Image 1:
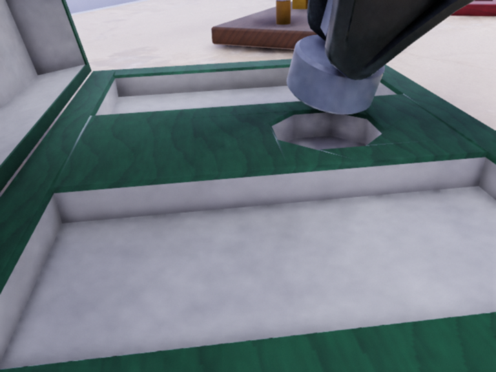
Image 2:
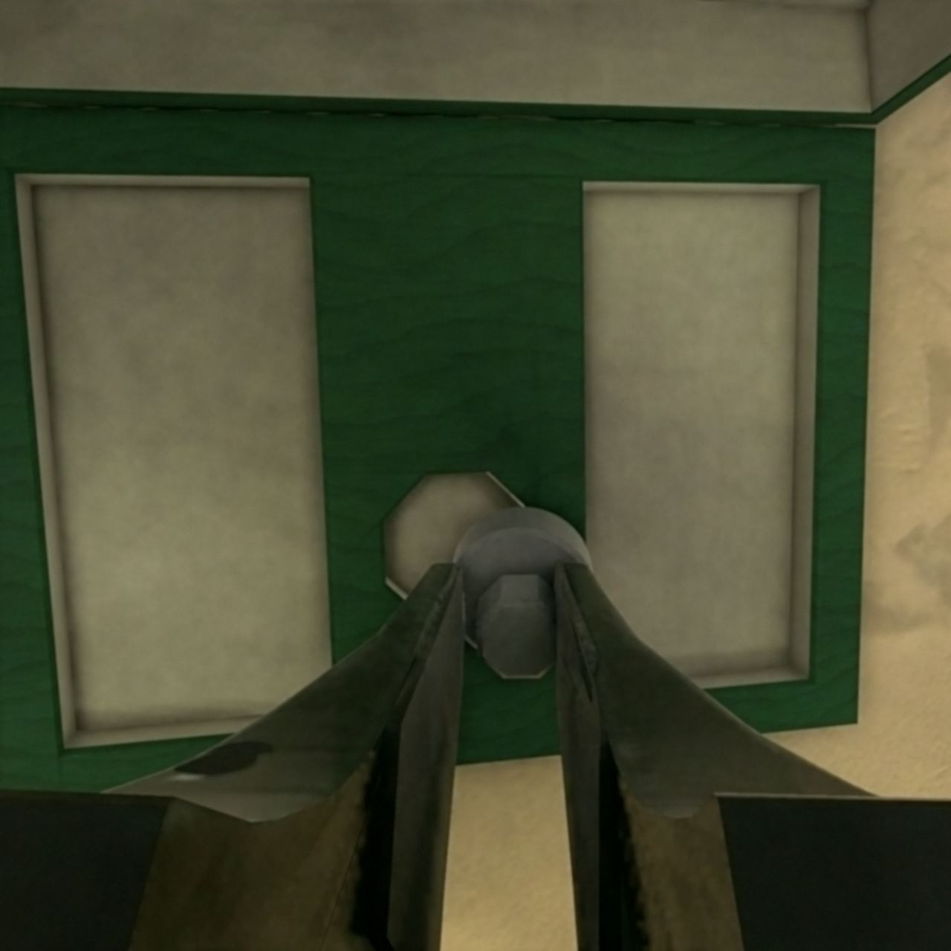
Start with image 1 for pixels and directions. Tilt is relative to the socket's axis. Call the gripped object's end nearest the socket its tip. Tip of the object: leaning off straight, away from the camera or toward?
Away
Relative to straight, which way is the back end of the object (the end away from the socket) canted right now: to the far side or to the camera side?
Camera side
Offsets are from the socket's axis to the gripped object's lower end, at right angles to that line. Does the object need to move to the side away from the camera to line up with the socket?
No
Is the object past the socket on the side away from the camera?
Yes
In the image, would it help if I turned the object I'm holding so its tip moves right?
Yes
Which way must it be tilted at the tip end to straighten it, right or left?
right
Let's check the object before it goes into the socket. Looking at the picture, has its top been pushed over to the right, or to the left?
Right
